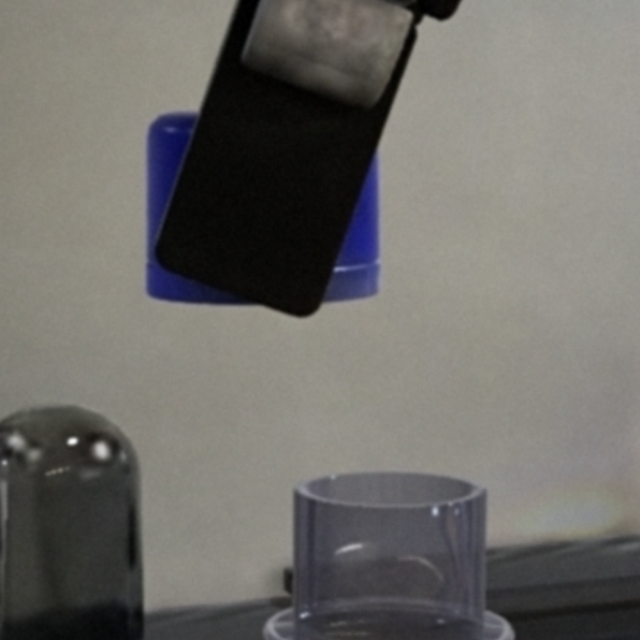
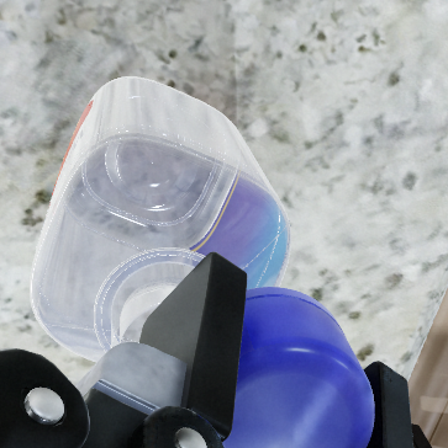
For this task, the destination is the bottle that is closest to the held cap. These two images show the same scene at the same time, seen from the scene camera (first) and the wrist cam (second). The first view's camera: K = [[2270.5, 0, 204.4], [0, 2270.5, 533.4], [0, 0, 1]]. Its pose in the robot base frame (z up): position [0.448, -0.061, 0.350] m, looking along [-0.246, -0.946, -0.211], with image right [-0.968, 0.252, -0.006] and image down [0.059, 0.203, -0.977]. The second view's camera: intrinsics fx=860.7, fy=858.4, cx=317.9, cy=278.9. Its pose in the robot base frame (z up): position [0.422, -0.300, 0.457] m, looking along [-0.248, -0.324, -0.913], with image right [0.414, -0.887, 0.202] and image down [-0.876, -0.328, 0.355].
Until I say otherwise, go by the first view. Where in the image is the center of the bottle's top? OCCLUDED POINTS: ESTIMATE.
[389, 488]

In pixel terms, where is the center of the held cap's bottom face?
[263, 293]

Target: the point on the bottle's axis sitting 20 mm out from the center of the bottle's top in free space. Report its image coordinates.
[391, 335]

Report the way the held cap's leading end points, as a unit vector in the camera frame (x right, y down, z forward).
[0.01, 0.98, 0.20]

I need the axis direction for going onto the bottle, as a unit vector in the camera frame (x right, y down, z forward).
[0.01, 0.98, 0.21]

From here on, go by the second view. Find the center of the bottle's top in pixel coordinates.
[172, 352]

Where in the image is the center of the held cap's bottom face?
[264, 364]

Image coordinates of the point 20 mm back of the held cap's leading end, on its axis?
[284, 419]

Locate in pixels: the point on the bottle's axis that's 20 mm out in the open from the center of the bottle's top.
[177, 399]

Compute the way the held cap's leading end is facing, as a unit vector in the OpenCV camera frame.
[-0.21, -0.35, 0.91]

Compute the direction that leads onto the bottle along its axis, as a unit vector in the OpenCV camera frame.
[-0.20, -0.35, 0.91]

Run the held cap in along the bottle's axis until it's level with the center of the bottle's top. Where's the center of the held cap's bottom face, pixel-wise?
[247, 311]

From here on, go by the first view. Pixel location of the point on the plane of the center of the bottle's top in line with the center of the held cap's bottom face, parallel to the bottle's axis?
[263, 479]

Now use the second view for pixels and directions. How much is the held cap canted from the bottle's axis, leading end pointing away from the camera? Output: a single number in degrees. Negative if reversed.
0.0

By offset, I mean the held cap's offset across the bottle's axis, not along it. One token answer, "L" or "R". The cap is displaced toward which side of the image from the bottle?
R

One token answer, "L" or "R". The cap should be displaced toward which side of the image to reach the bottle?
L

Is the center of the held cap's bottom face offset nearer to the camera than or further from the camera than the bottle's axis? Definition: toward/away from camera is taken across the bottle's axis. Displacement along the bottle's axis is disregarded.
nearer

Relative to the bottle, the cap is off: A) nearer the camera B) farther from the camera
A
